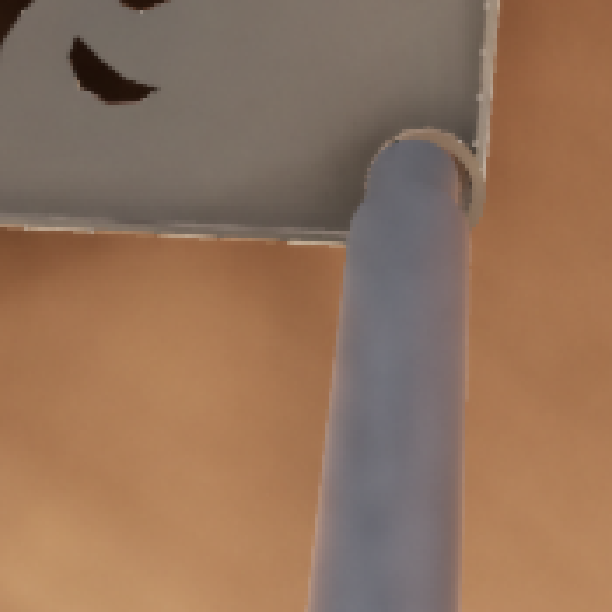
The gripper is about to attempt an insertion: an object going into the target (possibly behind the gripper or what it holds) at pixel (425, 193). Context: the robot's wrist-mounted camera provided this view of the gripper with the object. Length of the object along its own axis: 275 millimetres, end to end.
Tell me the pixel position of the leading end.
(413, 183)

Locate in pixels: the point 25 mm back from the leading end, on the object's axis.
(407, 263)

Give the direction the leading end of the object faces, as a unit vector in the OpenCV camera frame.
[0.05, -0.62, 0.79]

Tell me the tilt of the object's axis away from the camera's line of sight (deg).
23.4

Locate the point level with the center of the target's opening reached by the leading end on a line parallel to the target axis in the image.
(411, 175)

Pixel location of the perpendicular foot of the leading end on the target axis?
(427, 201)

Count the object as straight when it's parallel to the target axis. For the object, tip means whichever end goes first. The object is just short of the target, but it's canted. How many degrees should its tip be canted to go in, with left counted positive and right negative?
+3.9°

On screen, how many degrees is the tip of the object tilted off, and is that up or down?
13.3°, up

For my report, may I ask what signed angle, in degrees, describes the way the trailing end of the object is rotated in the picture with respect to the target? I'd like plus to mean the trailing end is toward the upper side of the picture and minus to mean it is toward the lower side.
-13.3°

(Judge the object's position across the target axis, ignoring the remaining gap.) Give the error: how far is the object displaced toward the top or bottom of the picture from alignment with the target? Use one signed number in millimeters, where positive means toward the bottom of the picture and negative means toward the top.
-2 mm

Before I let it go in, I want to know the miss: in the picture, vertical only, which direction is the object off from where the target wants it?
Up
